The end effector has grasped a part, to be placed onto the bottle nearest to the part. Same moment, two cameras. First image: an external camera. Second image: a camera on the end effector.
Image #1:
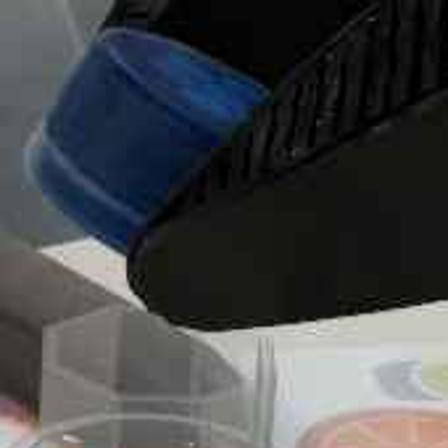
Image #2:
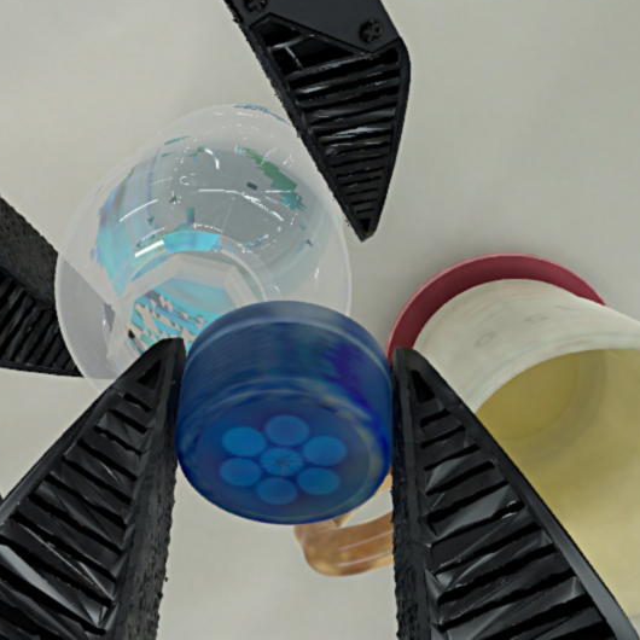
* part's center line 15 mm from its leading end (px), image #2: (282, 453)
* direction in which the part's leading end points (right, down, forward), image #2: [0.09, -0.62, 0.78]
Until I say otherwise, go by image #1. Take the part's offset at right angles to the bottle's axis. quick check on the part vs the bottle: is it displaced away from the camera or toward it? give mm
away from the camera, 16.4 mm
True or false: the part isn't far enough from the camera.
False
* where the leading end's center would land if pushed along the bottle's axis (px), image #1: (146, 290)
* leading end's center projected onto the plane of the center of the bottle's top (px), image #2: (286, 363)
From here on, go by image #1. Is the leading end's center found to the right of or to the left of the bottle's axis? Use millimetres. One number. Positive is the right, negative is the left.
-1.7
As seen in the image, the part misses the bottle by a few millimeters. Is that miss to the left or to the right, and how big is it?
To the left, 1.7 mm
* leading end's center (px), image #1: (150, 225)
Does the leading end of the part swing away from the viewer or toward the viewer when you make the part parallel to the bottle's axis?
away
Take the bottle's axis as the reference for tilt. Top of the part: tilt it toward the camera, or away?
Toward
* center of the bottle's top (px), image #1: (159, 352)
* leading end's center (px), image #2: (286, 378)
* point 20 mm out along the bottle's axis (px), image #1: (170, 174)
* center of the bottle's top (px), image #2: (184, 345)
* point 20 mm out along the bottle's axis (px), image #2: (170, 387)
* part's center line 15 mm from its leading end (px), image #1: (217, 108)
